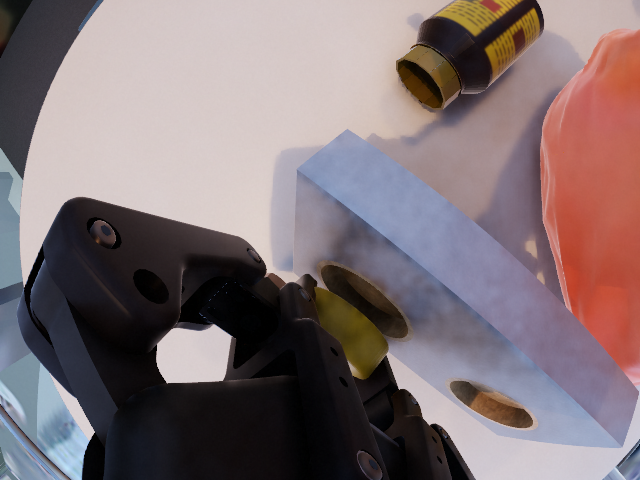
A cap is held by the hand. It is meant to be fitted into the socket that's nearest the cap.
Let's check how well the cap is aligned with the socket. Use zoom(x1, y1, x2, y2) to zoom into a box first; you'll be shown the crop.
zoom(270, 250, 440, 420)
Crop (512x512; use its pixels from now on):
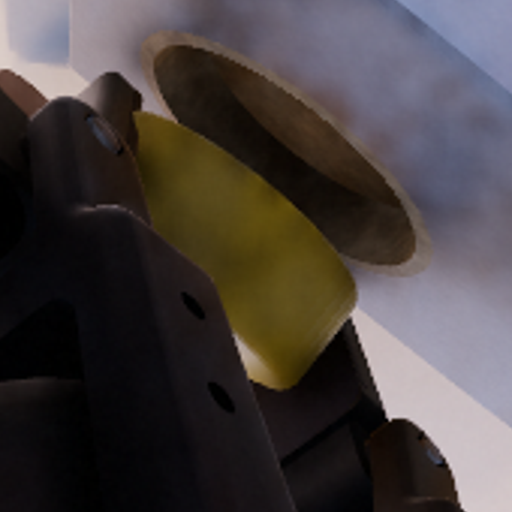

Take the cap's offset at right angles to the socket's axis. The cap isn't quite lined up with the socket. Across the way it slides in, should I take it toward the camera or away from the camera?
toward

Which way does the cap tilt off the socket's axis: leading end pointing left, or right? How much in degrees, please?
0°
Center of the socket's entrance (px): x=278, y=162
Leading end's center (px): x=239, y=209
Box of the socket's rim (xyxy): [153, 45, 415, 266]
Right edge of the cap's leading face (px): x=355, y=303
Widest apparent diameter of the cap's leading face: 301 px
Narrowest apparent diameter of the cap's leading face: 77 px
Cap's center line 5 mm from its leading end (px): x=216, y=236
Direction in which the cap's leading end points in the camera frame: [0.65, -0.66, 0.37]
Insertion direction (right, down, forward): [0.65, -0.66, 0.38]
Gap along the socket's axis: 5.8 mm
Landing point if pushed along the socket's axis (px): x=265, y=178
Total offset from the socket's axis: 9.2 mm
